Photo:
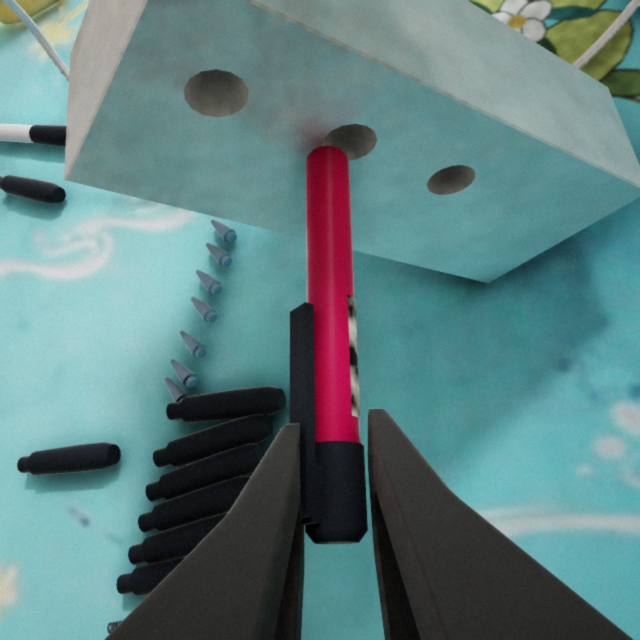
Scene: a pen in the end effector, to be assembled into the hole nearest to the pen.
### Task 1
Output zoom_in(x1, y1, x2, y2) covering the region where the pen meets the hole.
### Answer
zoom_in(220, 40, 450, 270)
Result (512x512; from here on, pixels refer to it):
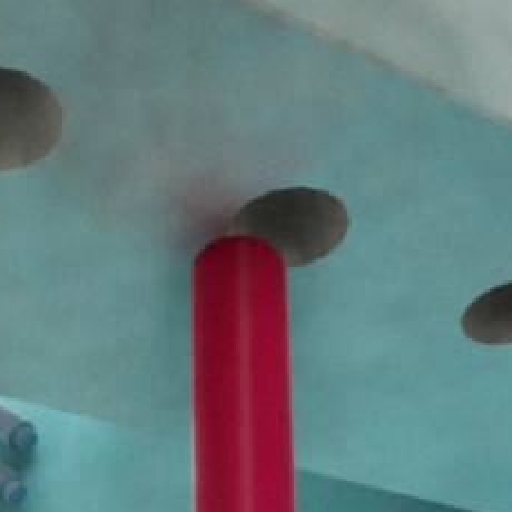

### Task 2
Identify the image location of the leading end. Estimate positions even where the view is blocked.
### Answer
(238, 264)

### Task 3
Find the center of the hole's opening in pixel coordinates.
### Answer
(288, 230)

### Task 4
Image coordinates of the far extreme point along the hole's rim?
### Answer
(293, 268)

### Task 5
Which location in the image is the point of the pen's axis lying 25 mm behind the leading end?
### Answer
(243, 473)

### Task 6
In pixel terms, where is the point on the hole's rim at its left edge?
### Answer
(227, 241)

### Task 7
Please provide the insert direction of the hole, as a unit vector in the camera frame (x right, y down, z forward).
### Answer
[-0.12, -0.91, 0.39]

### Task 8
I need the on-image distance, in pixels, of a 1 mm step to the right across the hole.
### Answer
9.6

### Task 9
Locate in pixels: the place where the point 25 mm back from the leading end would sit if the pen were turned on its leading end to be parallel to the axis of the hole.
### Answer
(271, 471)

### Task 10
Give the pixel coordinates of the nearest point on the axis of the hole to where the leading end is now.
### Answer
(291, 248)

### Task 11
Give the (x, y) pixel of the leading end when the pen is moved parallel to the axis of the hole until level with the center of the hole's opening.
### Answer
(235, 246)

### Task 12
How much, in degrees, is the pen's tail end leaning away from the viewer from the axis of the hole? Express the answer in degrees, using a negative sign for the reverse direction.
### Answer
-1

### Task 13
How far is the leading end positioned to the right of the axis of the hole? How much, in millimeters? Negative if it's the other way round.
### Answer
-6

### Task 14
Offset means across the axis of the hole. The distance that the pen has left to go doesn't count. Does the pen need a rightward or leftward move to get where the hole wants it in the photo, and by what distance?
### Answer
Rightward, 6 mm

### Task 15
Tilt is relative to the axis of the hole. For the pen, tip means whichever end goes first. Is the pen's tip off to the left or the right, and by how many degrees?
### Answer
The right, 6°
